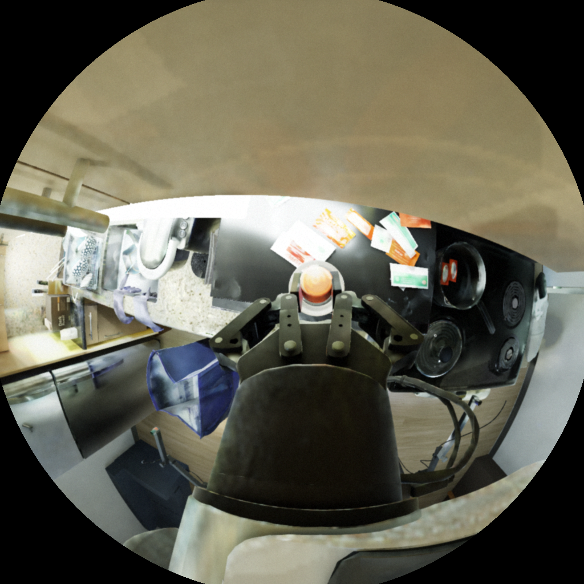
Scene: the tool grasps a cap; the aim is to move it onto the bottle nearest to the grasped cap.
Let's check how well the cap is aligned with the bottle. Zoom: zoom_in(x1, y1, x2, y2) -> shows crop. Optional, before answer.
zoom_in(270, 240, 370, 340)
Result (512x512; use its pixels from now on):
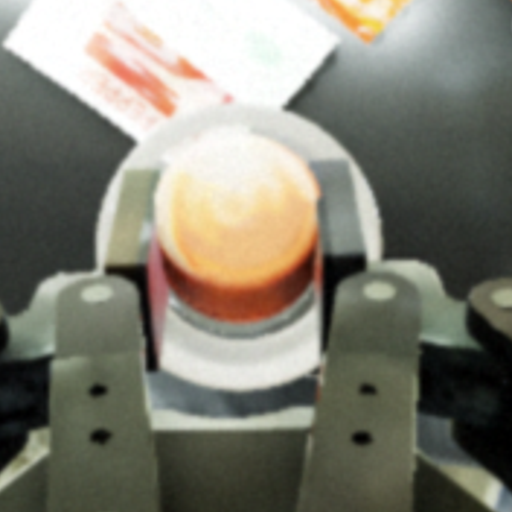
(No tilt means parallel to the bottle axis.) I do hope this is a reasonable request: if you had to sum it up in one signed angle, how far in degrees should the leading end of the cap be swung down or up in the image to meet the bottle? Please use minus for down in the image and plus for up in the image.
+23°
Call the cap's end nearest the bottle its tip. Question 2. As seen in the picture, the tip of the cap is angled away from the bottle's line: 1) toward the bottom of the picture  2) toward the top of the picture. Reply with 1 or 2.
1
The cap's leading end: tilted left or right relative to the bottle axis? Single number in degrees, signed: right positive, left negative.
0
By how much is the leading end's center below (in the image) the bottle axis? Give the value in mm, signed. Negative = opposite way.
-1
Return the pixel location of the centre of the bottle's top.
(237, 248)
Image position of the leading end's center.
(239, 246)
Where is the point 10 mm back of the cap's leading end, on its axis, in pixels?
(238, 223)
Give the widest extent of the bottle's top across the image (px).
171
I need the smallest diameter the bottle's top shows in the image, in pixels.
168
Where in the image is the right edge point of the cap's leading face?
(320, 246)
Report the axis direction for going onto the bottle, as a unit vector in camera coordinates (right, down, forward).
[0.13, -0.03, 0.99]
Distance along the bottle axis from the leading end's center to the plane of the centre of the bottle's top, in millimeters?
Can't tell exactly from nearly end-on: probably 1 to 23 mm. A side view would settle it.
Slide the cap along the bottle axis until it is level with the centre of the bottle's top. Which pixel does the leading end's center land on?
(240, 245)
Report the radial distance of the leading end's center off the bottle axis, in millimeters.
1
